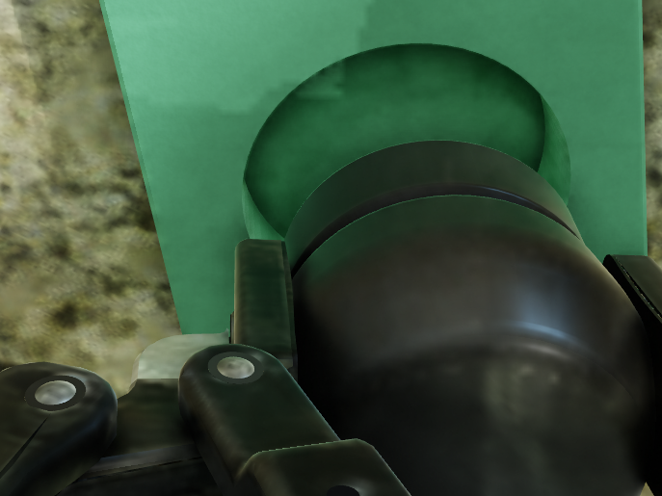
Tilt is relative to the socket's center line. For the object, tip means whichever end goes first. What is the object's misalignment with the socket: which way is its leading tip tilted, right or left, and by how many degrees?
Right, 2 degrees

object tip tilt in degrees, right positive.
2

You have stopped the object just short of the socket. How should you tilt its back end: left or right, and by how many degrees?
Right, 2°

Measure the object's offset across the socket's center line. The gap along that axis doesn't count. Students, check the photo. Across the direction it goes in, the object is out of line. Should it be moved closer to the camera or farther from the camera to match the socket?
Closer

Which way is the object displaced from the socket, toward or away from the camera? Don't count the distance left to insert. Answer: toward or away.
away

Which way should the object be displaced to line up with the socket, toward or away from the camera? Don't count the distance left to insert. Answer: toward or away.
toward
